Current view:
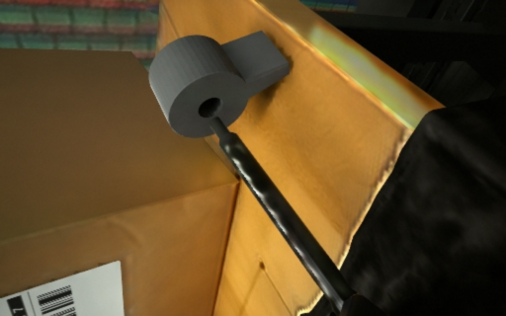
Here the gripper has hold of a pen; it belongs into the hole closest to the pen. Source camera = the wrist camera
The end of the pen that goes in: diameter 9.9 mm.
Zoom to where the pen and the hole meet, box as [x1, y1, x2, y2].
[160, 80, 260, 180]
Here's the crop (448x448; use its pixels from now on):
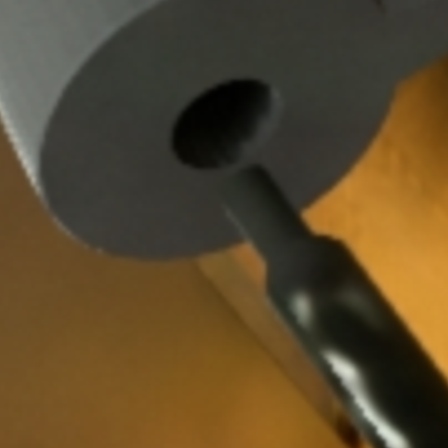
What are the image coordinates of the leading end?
(244, 186)
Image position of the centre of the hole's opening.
(227, 125)
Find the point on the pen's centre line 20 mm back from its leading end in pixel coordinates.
(341, 321)
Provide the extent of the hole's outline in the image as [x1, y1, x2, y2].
[170, 78, 281, 169]
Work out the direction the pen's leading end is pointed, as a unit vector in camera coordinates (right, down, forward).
[-0.54, -0.72, 0.43]
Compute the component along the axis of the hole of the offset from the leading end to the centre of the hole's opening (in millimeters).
8.2
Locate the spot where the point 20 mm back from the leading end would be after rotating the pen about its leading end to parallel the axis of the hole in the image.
(323, 325)
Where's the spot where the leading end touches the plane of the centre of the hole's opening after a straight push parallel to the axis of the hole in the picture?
(214, 134)
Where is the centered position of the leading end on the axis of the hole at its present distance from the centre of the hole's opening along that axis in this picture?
(257, 177)
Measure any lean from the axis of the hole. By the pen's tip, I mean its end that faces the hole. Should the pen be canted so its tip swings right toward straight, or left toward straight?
Right
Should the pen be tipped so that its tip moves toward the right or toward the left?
Its tip should move toward the right.
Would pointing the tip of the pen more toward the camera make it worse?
Yes
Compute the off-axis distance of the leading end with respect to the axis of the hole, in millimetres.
1.7
